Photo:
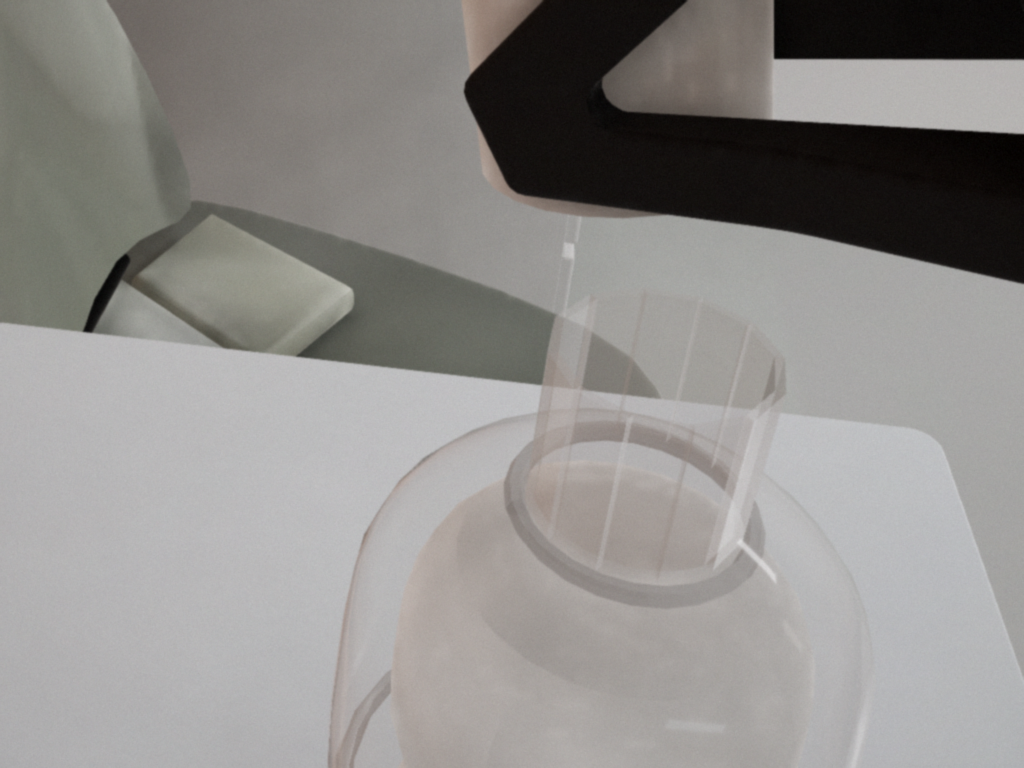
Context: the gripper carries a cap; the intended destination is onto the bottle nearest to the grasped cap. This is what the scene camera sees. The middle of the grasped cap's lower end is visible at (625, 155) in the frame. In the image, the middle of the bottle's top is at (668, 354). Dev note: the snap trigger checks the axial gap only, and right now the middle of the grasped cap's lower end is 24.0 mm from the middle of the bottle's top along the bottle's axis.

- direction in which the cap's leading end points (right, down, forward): [0.09, 0.84, 0.53]

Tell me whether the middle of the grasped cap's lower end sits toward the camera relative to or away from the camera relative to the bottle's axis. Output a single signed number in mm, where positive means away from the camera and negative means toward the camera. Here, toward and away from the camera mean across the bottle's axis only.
6.8

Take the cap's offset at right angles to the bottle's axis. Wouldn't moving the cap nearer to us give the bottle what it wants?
Yes

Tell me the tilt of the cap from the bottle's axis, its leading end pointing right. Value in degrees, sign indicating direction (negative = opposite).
12

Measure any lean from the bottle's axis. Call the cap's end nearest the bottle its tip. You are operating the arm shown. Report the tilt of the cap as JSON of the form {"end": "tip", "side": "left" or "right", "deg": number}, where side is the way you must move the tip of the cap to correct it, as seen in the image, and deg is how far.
{"end": "tip", "side": "left", "deg": 12}
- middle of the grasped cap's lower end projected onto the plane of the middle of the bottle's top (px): (596, 311)

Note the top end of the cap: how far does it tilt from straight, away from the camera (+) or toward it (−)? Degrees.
2°

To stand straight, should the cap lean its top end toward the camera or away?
toward
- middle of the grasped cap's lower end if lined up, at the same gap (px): (703, 195)
